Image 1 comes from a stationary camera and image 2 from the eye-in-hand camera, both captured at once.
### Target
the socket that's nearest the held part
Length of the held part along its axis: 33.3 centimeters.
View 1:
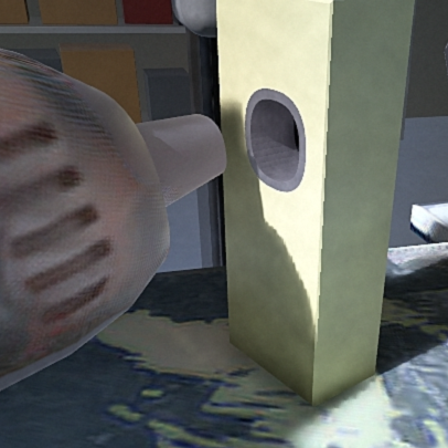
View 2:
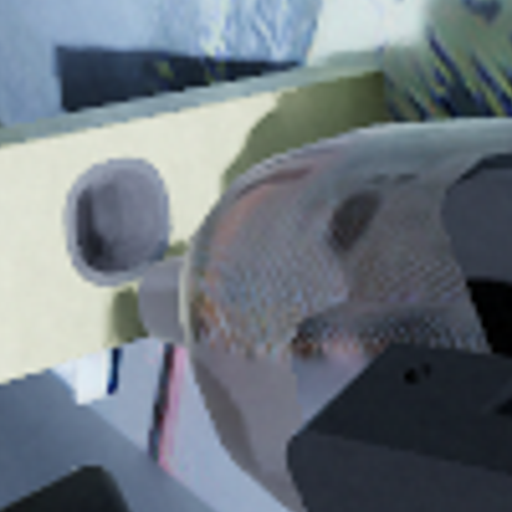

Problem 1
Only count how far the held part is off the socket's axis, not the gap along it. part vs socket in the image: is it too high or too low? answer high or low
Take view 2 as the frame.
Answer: low
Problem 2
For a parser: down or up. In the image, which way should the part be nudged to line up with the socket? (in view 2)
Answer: up
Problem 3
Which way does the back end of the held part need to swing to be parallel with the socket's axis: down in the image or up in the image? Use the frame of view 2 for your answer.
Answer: down
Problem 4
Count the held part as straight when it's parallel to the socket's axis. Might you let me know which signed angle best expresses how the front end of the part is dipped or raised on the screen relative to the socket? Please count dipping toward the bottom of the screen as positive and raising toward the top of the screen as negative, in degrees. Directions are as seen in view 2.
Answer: +7°
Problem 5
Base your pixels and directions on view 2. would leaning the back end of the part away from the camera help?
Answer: no
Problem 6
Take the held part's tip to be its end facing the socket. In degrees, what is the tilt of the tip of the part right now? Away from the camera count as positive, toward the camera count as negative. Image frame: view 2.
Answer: -4°
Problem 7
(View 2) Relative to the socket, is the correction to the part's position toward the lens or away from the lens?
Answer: Toward the lens
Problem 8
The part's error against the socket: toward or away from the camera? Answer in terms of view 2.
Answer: Away
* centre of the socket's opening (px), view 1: x=274, y=141
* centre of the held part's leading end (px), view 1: x=207, y=144
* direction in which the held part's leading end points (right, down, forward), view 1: [0.68, -0.45, 0.58]
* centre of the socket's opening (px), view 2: x=119, y=221
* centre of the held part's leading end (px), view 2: x=169, y=299
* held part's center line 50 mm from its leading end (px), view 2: x=355, y=310
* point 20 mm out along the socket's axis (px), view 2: x=175, y=232
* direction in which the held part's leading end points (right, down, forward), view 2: [-0.68, 0.09, 0.73]
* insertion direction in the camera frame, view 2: [-0.60, -0.01, 0.80]
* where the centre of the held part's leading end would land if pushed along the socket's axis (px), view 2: x=139, y=291
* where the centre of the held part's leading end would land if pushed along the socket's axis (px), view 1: x=240, y=138
